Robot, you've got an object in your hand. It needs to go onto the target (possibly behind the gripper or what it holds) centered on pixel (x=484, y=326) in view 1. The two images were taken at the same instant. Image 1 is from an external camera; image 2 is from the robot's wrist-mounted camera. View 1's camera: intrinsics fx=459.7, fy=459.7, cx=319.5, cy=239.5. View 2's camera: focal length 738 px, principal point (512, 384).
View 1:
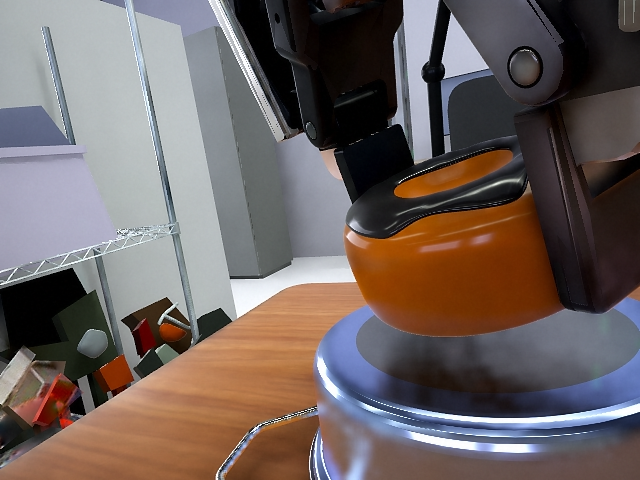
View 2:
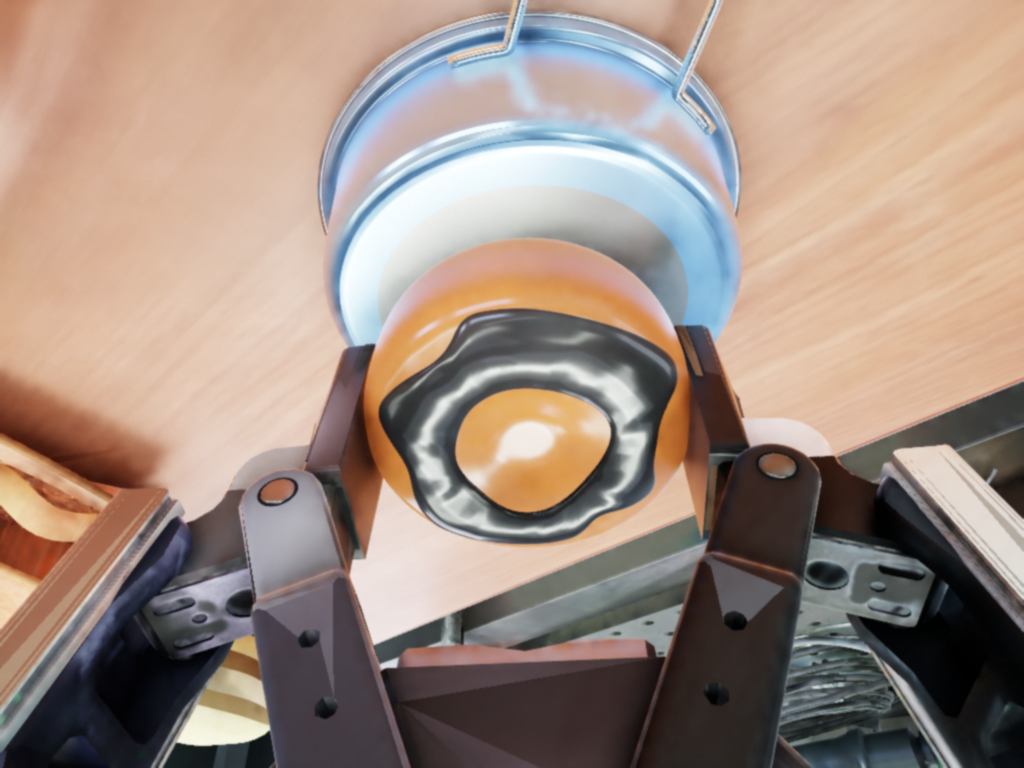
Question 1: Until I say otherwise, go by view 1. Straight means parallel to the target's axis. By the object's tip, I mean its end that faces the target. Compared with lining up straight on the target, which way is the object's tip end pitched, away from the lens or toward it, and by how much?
Away from the lens, 10°

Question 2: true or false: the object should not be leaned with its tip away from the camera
true

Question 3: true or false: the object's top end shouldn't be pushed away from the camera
false

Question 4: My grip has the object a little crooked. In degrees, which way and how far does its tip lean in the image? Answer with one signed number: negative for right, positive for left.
-11°

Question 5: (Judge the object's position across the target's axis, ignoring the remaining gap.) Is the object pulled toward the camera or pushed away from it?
pulled

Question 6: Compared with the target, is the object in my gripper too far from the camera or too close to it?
It's too close to the camera.

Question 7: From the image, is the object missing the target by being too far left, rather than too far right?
No
